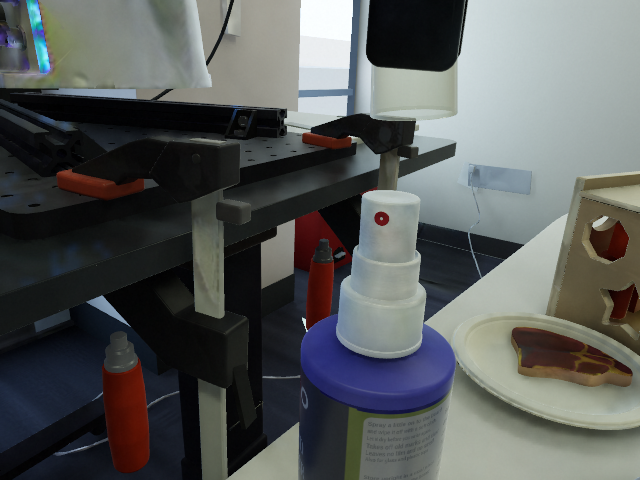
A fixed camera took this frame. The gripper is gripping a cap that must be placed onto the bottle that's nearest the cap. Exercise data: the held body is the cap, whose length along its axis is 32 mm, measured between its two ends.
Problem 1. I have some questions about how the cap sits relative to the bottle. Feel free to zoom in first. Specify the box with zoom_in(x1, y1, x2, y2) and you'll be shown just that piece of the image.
zoom_in(290, 30, 520, 260)
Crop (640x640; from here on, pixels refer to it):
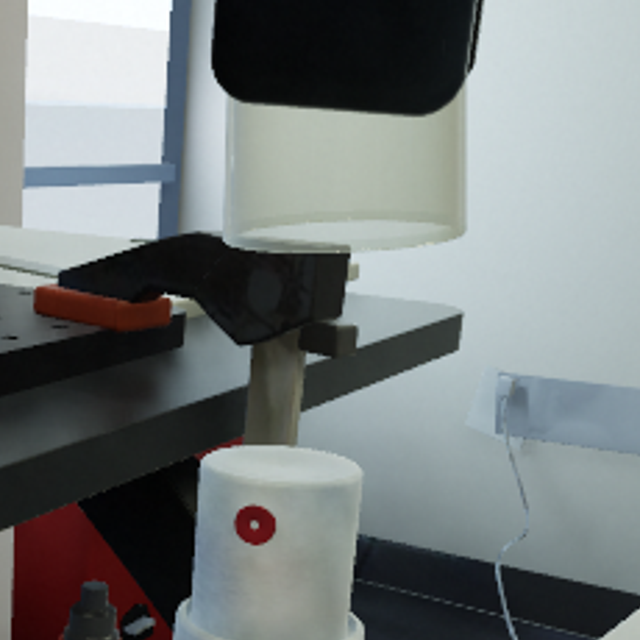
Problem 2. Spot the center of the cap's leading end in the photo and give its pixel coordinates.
(342,235)
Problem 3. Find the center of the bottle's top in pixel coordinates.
(281,462)
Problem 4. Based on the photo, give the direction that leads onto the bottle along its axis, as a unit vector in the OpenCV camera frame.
[-0.04, 0.94, 0.34]
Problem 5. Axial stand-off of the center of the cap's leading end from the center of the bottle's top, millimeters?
23.4 mm
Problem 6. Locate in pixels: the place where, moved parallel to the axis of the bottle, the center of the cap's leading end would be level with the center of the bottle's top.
(319,457)
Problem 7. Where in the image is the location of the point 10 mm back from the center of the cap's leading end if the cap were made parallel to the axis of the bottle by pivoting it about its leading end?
(353,132)
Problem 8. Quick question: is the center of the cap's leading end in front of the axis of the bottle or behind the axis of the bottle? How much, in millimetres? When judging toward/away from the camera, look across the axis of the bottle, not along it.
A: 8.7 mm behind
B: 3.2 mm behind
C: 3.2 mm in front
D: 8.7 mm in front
B
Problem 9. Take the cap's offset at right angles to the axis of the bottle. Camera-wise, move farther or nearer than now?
Nearer
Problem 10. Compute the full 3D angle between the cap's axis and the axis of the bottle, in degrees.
5.8
